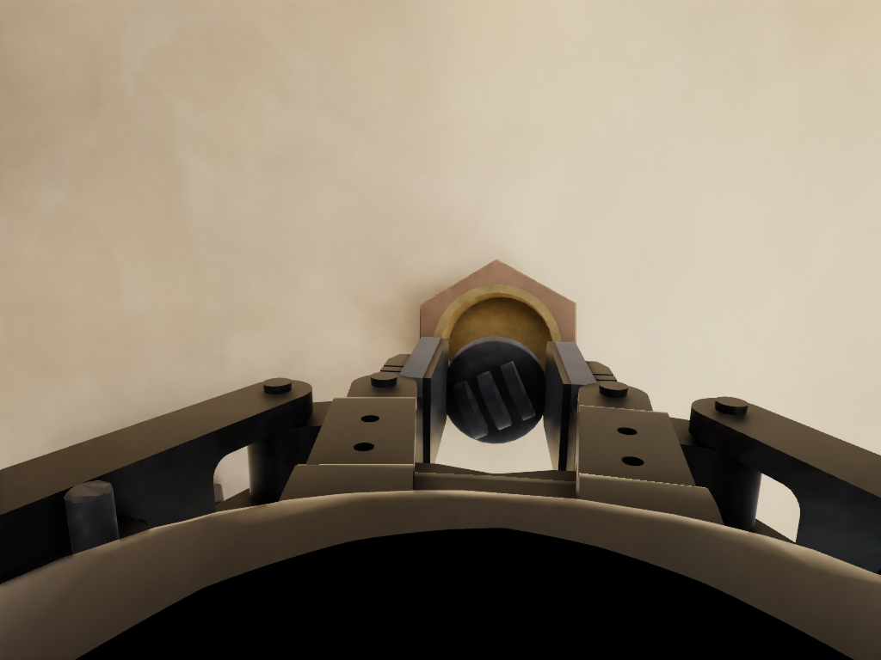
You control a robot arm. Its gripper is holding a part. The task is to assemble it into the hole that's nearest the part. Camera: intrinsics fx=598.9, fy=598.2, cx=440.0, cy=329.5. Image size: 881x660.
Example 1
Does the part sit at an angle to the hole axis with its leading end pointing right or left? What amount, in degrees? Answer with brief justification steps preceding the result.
Leading end at [494, 385]
20 mm back along its center line: [494, 407]
If it were straight, that would be at [486, 389]
The difference has a component of 7.1 px right
At about 4.28 px/mm, that's 7.1 / 4.28 = 1.7 mm
Its rear end leans asin(1.7 / 20) = 5° that way, so its leading end points left
Final answer: 5 degrees left
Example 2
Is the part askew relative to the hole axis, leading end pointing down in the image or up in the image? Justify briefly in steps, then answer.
Leading end at [494, 385]
20 mm back along its center line: [494, 407]
If it were straight, that would be at [486, 389]
The difference has a component of 18.5 px down in the image
At about 4.3 px/mm, that's 18.5 / 4.3 = 4.3 mm
Its rear end leans asin(4.3 / 20) = 12° that way, so its leading end points up in the image
Final answer: Up
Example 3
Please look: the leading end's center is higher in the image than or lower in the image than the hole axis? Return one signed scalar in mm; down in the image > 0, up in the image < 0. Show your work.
Leading end at [494, 385], hole at [495, 348]
Gap along the axis ≈ 4.1 mm
Pushed straight in, it lands at [496, 384]
Its miss has a component of 36.0 px down in the image
Scale that way ≈ 3.67 px/mm
Offset = 36.0 / 3.67 = 9.8 mm
Final answer: 9.8
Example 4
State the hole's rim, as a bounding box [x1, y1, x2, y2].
[440, 293, 552, 404]
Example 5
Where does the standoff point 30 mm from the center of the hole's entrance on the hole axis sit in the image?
[483, 346]
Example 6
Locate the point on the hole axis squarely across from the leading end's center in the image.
[494, 348]
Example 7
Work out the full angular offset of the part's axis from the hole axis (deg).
13
